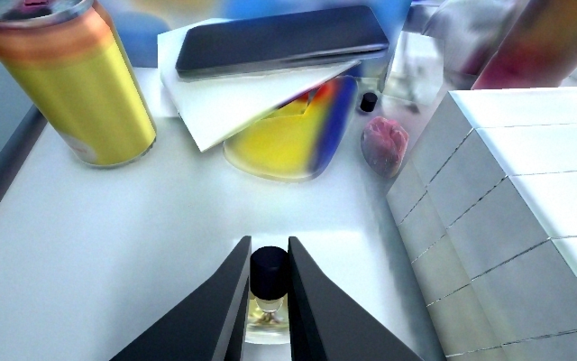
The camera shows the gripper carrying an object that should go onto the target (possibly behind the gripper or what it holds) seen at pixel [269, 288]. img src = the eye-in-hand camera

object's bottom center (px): (269, 286)
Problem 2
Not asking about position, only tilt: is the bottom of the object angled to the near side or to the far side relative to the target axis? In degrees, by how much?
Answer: 32.9° to the near side
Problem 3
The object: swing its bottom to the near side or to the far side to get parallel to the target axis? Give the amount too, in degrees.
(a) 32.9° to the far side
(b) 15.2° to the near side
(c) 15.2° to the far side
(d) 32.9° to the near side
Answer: a
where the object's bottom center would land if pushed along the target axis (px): (269, 290)
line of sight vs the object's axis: 48.9°
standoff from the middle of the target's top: 5.1 mm
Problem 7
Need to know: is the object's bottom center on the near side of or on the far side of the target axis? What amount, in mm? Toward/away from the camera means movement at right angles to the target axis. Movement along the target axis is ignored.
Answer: 0.7 mm to the near side
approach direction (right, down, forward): [-0.06, 0.59, 0.81]
